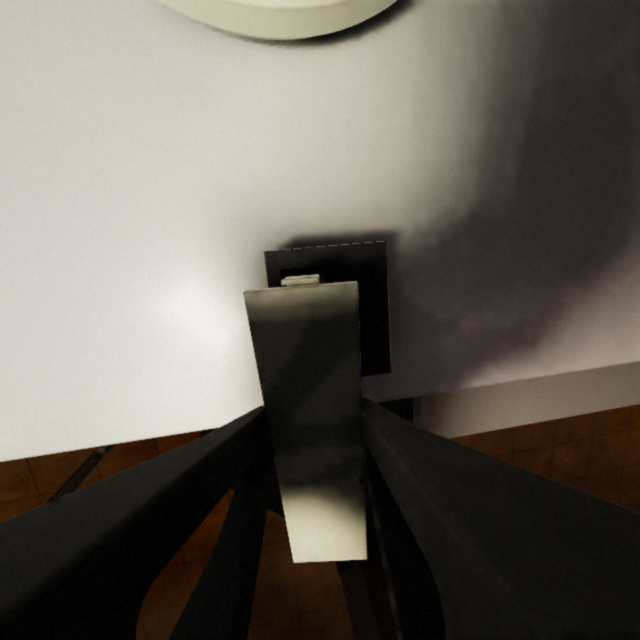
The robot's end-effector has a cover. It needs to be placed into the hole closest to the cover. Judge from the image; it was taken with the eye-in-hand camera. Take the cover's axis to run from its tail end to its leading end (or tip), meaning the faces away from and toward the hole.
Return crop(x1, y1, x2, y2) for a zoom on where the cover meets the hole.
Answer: crop(260, 230, 360, 330)
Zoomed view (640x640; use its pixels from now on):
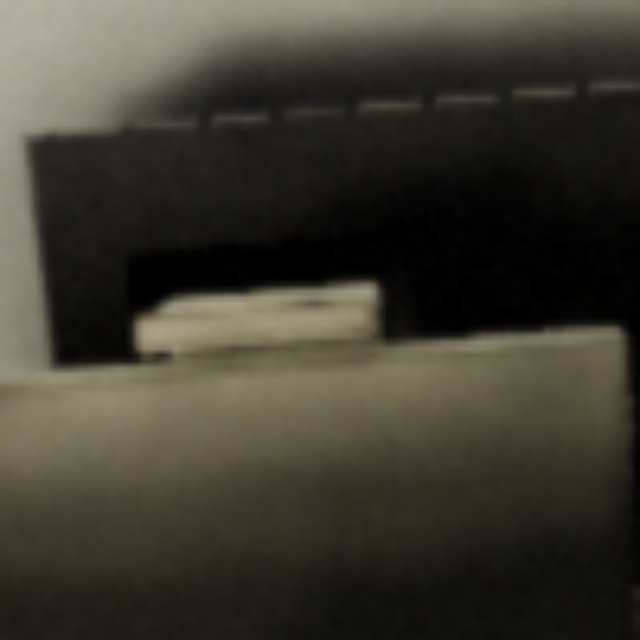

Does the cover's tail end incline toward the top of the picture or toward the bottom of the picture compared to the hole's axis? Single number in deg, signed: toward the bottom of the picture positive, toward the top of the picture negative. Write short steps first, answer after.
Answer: Leading end at [278, 322]
10 mm back along its center line: [264, 382]
If it were straight, that would be at [302, 338]
The difference has a component of 44.7 px toward the bottom of the picture
At about 24.89 px/mm, that's 44.7 / 24.89 = 1.8 mm
Its tail end leans asin(1.8 / 10) = 10° that way, so its leading end points toward the top of the picture
Answer: 10

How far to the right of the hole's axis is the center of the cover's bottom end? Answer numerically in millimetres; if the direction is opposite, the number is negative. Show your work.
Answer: Leading end at [278, 322], hole at [276, 337]
Gap along the axis ≈ 13.5 mm
Pushed straight in, it lands at [252, 305]
Its miss has a component of 23.5 px to the left
Scale that way ≈ 18.98 px/mm
Offset = 23.5 / 18.98 = 1.2 mm
Answer: -1.2

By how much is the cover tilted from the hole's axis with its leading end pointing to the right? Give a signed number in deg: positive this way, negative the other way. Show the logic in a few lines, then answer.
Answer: Leading end at [278, 322]
10 mm back along its center line: [264, 382]
If it were straight, that would be at [302, 338]
The difference has a component of 38.2 px to the left
At about 24.72 px/mm, that's 38.2 / 24.72 = 1.5 mm
Its tail end leans asin(1.5 / 10) = 9° that way, so its leading end points to the right
Answer: 9

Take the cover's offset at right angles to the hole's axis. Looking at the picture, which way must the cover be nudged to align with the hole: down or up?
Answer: Down

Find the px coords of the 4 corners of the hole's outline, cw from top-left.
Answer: [124, 254], [406, 228], [422, 416], [146, 445]

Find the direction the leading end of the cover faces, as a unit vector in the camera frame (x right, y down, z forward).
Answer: [0.00, -0.37, 0.93]
